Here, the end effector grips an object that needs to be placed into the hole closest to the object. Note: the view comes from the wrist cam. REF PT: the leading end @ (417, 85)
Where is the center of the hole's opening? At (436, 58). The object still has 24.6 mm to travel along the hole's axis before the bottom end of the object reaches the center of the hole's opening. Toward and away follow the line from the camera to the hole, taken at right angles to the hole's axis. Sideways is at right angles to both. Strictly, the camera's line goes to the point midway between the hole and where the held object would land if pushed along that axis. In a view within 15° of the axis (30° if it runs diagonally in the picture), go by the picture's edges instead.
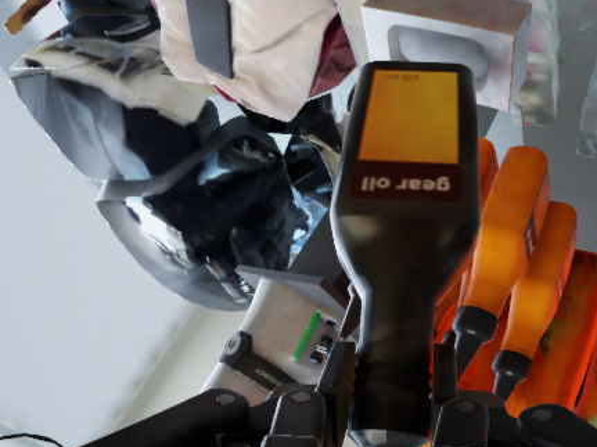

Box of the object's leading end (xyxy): [361, 58, 473, 111]
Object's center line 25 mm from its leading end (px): (414, 118)
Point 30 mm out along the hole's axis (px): (412, 91)
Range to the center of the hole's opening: 27.3 cm
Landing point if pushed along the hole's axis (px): (435, 59)
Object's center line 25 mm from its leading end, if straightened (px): (395, 117)
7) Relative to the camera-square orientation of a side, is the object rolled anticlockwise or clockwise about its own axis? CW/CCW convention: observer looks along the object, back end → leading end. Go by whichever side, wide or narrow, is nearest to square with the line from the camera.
Anticlockwise
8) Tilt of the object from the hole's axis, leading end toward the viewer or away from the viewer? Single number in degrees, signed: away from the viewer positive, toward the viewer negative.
+13
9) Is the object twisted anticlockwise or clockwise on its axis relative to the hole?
Clockwise
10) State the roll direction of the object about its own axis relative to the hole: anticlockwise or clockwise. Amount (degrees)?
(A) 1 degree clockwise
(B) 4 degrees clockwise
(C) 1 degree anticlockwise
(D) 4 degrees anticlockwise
B
